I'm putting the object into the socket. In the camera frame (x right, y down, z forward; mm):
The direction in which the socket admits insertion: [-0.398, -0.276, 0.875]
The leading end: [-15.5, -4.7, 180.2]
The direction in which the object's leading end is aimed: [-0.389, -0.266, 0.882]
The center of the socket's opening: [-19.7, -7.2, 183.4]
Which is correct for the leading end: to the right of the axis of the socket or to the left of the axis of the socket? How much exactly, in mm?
2 mm right

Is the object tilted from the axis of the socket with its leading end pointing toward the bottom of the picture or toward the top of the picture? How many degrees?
1° down

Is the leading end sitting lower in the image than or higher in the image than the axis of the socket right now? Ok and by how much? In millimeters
1 mm lower

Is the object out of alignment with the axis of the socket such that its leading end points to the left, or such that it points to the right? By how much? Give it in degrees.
1° right
